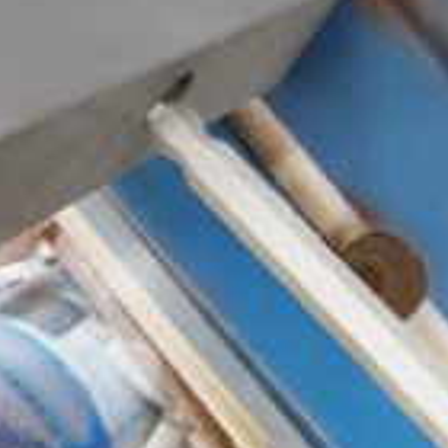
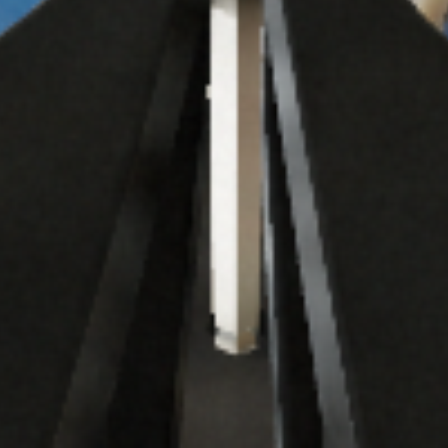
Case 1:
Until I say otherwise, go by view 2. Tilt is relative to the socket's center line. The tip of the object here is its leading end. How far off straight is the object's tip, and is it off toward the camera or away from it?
9°, away from the camera
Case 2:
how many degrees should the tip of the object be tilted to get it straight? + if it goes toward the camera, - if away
+9°
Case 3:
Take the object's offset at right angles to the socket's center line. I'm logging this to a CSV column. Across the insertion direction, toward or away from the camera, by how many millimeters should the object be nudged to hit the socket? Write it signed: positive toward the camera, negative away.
-3.4
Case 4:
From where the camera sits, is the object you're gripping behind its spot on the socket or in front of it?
In front
